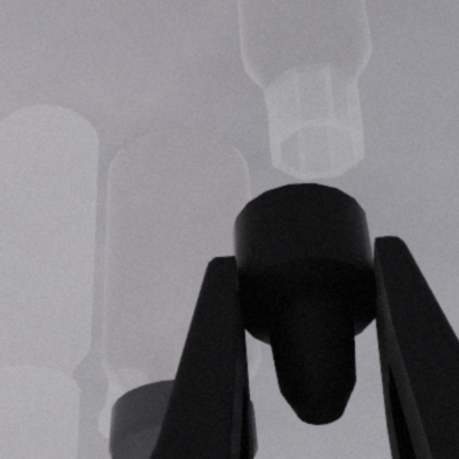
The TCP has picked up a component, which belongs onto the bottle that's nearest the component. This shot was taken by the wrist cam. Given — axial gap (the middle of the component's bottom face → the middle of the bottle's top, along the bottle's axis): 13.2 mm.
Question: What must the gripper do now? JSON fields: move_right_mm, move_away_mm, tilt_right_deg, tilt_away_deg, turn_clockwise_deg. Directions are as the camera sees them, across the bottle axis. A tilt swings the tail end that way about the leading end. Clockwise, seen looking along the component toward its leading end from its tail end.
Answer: {"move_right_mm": 3.5, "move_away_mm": -0.4, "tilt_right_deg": 0, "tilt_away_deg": 8, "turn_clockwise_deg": 0}
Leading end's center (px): [300, 230]
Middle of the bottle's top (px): [316, 150]
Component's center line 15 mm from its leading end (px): [308, 317]
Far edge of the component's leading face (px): [305, 275]
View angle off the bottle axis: 51°
